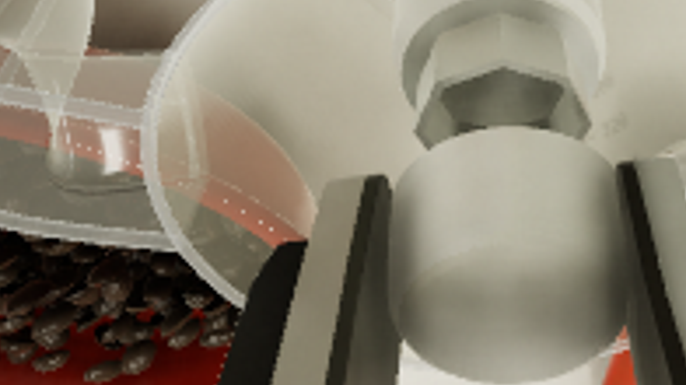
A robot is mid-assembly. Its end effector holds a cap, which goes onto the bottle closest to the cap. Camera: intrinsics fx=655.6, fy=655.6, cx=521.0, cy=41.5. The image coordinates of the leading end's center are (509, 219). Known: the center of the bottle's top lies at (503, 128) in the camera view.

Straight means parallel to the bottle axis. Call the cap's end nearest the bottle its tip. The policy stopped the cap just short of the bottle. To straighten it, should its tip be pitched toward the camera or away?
Its tip should be pitched toward the camera.
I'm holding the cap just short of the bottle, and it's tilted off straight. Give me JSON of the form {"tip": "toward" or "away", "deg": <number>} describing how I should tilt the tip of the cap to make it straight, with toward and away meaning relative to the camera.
{"tip": "toward", "deg": 4}
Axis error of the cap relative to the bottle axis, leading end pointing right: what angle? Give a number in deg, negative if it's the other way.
+1
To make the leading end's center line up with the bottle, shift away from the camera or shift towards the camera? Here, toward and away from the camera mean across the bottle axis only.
Towards
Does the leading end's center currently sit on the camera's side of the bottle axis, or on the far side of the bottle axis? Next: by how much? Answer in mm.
Far side, 3.0 mm
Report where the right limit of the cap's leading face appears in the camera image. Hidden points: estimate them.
(628, 213)
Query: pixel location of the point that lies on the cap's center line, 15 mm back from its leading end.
(513, 319)
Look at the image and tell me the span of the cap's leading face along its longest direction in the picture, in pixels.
241 px
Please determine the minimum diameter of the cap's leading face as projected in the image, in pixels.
168 px
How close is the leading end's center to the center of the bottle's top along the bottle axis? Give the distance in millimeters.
14.2 mm
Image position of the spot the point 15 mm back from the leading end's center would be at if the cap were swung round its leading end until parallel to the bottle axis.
(514, 325)
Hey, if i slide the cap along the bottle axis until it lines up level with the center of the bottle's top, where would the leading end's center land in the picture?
(505, 143)
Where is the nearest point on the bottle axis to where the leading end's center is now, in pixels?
(507, 204)
